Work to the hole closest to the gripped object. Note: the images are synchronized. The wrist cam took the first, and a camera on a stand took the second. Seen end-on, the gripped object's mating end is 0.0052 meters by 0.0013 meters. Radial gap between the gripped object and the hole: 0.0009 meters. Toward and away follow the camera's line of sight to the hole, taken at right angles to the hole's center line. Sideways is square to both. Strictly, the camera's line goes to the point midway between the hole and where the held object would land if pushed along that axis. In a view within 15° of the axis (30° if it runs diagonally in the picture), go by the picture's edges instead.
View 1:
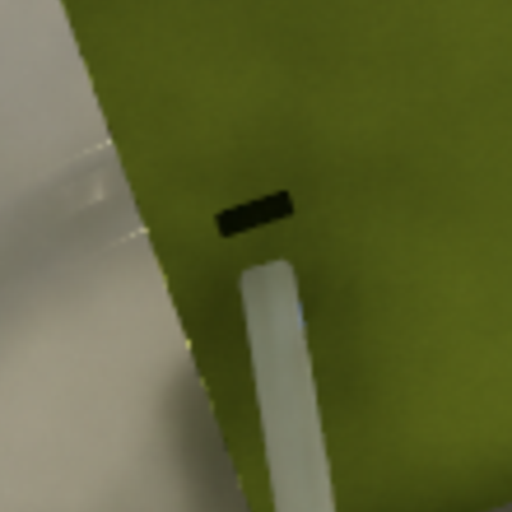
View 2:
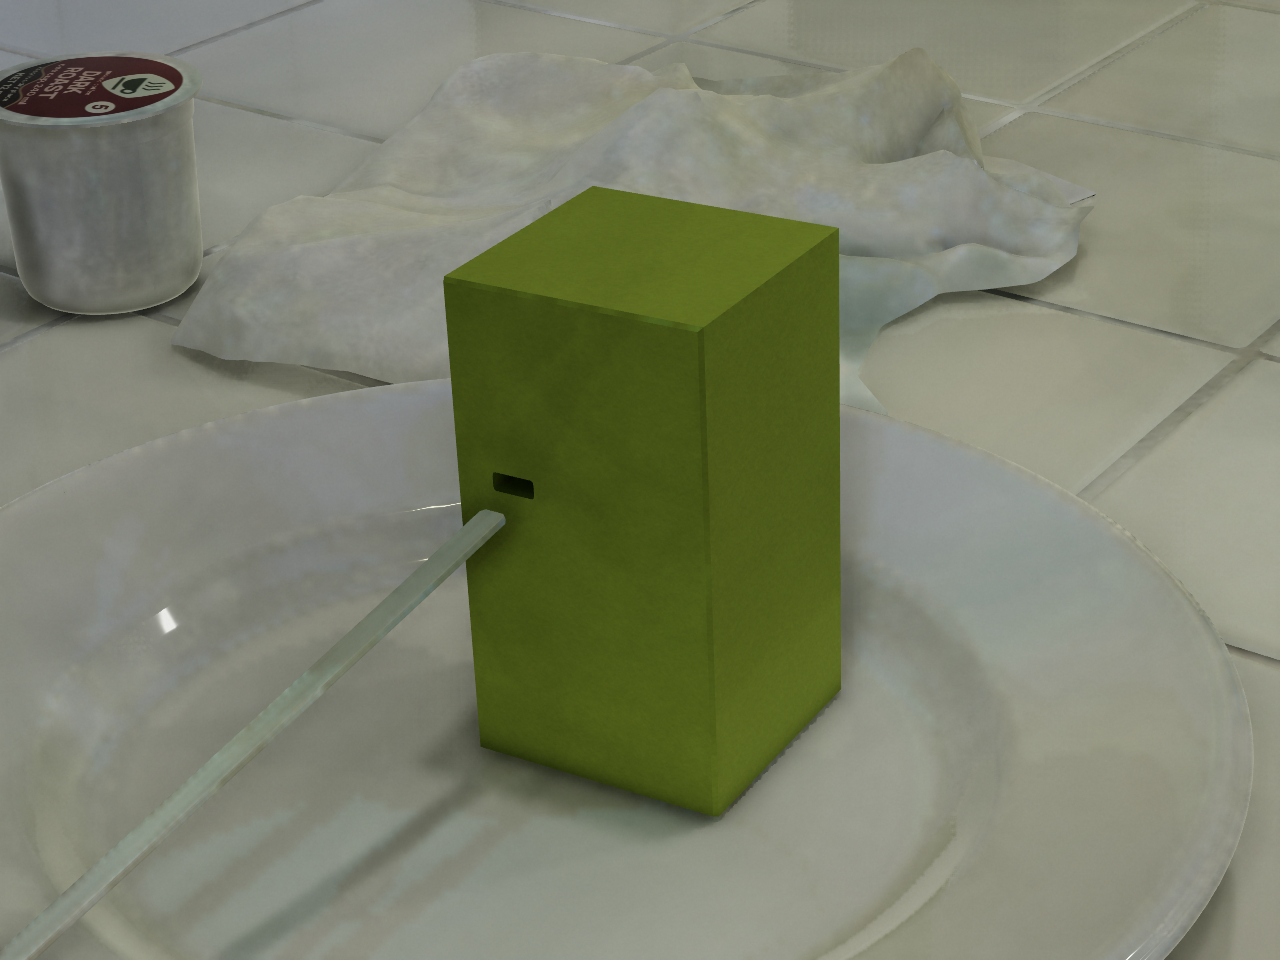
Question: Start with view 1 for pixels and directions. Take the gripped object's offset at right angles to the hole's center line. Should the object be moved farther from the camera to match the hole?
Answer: No

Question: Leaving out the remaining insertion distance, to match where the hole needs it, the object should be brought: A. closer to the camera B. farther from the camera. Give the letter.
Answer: A

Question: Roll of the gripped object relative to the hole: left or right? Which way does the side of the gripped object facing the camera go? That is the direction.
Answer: left

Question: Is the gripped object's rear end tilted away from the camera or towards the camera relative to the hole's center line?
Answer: away

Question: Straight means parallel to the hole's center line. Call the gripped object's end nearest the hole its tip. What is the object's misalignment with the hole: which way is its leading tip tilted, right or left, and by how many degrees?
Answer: Right, 9 degrees
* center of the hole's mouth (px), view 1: (254, 214)
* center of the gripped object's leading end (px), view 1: (265, 268)
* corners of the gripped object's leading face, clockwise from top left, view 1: (237, 272), (289, 256), (293, 264), (242, 279)
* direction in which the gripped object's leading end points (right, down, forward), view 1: [-0.09, -0.73, 0.68]
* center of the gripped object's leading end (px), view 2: (495, 514)
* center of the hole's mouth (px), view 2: (513, 485)
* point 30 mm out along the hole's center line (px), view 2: (389, 577)
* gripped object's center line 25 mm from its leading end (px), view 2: (378, 621)
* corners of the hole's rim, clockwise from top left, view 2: (492, 471), (533, 481), (534, 500), (493, 490)
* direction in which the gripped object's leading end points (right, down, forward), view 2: [0.61, -0.57, 0.55]
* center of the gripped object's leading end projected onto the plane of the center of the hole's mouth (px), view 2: (510, 503)
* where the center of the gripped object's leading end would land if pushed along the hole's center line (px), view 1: (256, 240)

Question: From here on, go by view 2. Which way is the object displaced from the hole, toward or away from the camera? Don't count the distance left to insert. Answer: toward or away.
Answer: away

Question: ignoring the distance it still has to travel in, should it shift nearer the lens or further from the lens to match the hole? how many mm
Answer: nearer the lens, 2.4 mm
